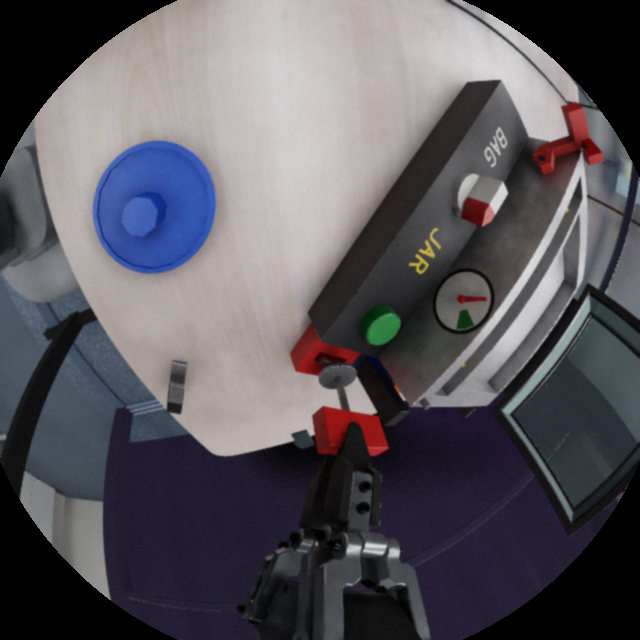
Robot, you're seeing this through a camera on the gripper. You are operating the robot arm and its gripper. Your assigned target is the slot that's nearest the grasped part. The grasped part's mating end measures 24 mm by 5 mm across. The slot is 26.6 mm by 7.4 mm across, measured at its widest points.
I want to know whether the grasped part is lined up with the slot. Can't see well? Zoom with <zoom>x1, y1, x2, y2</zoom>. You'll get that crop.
<zoom>280, 320, 410, 450</zoom>
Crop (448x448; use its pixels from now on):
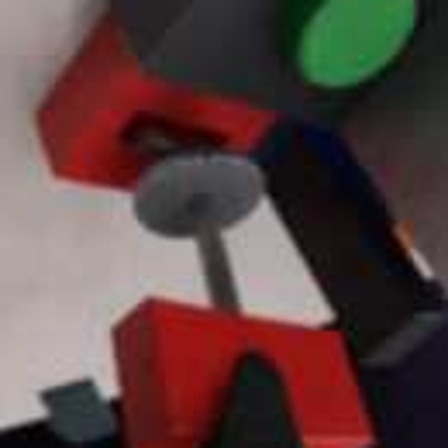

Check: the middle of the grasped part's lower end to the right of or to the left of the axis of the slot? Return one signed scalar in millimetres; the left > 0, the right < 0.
-1.1

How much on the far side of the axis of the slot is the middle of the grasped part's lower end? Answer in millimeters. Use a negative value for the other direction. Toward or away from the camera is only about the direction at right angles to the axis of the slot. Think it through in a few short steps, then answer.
Leading end at (186, 144), slot at (177, 138)
Gap along the axis ≈ 4.7 mm
Pushed straight in, it lands at (178, 128)
Its miss has a component of 8.0 px nearer to the camera
Scale that way ≈ 2.99 px/mm
Offset = 8.0 / 2.99 = 2.7 mm
Answer: -2.7

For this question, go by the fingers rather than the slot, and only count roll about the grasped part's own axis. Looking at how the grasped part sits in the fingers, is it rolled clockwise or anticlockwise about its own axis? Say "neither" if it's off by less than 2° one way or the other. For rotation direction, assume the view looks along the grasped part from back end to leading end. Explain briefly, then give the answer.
Across its leading end, its midline runs from (139, 128) to (229, 158)
Square in the fingers, that would run from (136, 132) to (232, 155)
So it's rolled about 6° clockwise
Answer: Clockwise

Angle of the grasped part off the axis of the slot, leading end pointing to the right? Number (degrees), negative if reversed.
10

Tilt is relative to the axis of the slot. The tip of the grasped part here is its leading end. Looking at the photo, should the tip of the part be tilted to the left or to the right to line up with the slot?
To the left.
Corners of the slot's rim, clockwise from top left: (136, 112), (233, 136), (213, 160), (116, 138)
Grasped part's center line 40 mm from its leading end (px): (226, 310)
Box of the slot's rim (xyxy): [116, 112, 233, 160]
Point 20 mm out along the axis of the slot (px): (212, 207)
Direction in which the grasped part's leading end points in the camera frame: [-0.14, -0.62, 0.77]
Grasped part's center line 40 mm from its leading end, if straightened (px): (264, 298)
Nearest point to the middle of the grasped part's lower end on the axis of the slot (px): (184, 153)
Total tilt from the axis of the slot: 10°
